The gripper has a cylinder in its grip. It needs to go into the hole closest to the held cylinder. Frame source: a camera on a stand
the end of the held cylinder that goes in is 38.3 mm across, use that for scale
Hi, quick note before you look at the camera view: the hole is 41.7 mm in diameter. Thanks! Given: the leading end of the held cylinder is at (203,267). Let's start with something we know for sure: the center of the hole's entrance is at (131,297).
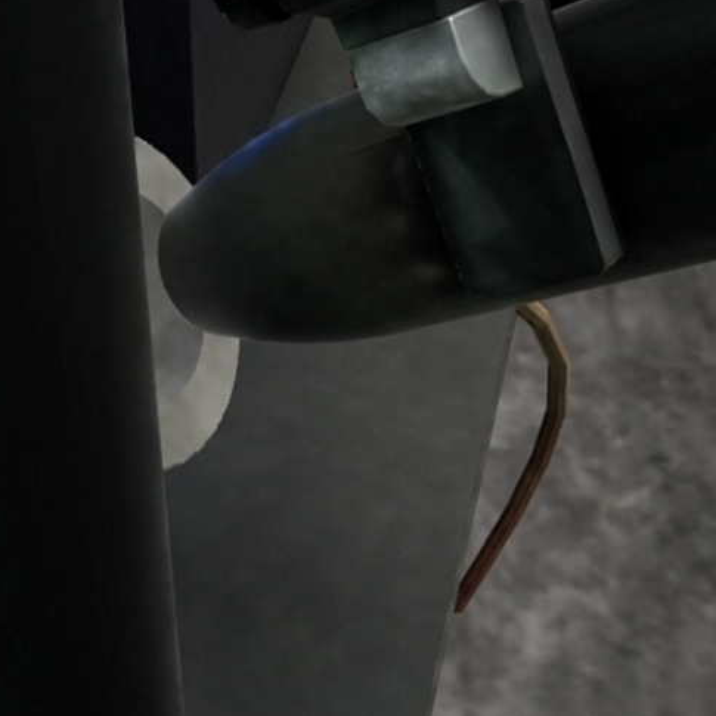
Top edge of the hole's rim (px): (103,186)
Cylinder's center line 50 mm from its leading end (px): (430,195)
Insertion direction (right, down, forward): [-0.75, 0.18, 0.64]
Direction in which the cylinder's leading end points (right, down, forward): [-0.67, 0.20, 0.71]
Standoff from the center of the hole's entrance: 17.1 mm
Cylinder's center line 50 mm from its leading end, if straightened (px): (450,203)
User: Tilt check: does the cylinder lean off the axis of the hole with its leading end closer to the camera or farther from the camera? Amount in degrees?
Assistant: Farther, 6 deg
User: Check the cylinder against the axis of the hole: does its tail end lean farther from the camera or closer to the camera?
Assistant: Closer
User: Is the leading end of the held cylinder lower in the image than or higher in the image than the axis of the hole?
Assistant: Higher
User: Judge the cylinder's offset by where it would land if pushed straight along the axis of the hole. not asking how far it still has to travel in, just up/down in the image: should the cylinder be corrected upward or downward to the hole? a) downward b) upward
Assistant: a
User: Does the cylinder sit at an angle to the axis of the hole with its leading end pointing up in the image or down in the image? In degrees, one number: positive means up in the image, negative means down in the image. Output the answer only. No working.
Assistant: -2
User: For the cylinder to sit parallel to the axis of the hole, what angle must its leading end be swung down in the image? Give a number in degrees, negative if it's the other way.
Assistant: -2
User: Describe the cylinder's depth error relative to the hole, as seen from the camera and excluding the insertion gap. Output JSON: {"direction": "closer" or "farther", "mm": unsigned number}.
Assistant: {"direction": "farther", "mm": 0.9}
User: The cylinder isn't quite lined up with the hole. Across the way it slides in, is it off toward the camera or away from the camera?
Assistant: away
